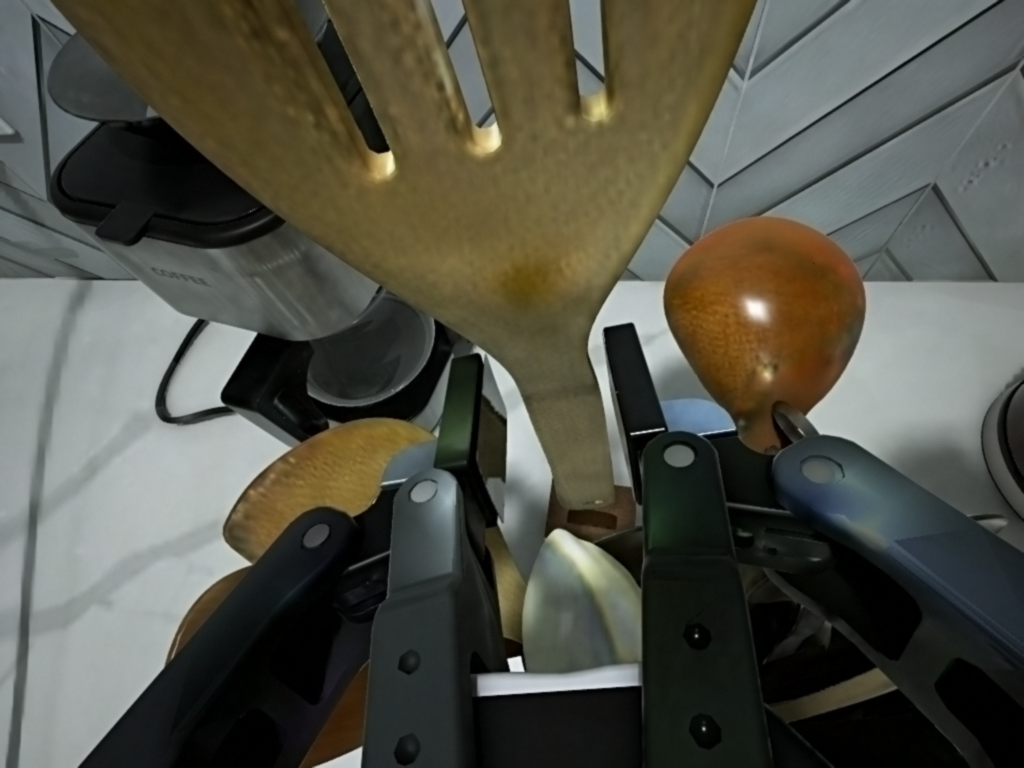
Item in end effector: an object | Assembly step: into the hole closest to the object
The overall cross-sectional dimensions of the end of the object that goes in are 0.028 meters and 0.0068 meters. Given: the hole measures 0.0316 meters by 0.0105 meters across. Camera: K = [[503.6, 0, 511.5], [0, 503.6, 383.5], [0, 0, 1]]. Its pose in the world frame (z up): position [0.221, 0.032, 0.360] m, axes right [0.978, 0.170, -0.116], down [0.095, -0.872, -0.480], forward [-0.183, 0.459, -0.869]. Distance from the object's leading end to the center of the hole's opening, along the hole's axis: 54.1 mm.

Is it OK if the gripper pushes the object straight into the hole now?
No. Tilt the object's top 5° to the right and 5° toward the top of the picture, pivoting on its bottom. Turn it 14° clockwise, as seen from its top. Move the object 2.6 mm to the right and 5.3 mm toward the top of the picture. Then slide it straight in.

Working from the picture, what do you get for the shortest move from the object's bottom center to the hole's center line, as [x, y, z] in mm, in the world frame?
[1.7, 5.7, 0.0]

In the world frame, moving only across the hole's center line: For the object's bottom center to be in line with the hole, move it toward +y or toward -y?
+y

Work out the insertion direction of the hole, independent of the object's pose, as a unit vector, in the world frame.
[0.00, 0.00, -1.00]
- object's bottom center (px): (590, 503)
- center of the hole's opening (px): (592, 518)
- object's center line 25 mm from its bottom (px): (587, 494)
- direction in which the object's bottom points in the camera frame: [0.20, 0.40, 0.90]
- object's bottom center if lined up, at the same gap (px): (594, 493)
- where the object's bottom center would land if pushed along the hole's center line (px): (588, 526)
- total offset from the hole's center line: 5.9 mm
